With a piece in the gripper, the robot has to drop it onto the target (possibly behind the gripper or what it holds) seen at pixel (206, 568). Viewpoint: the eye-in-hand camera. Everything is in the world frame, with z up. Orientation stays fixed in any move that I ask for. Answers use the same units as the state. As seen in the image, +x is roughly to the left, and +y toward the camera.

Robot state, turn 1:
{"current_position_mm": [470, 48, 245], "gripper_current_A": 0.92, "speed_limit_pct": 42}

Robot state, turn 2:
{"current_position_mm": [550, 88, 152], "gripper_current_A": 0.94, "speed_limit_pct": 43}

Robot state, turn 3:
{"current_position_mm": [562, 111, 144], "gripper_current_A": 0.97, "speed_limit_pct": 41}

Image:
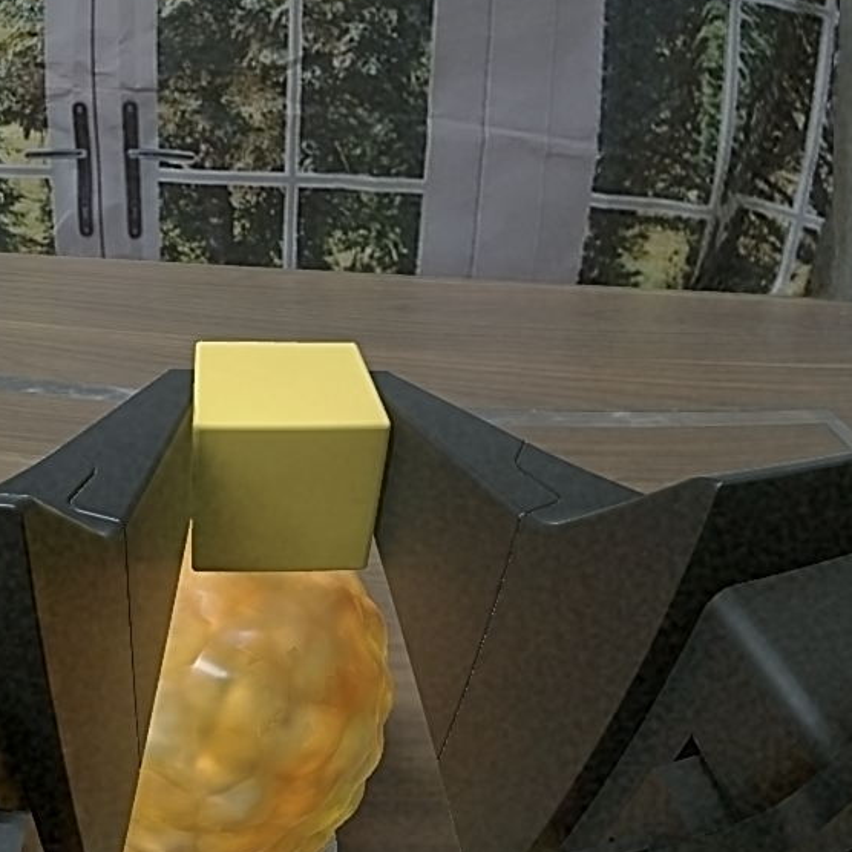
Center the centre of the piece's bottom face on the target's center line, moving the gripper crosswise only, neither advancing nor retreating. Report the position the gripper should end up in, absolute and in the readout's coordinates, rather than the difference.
[571, 96, 144]
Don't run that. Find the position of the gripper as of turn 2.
[550, 88, 152]
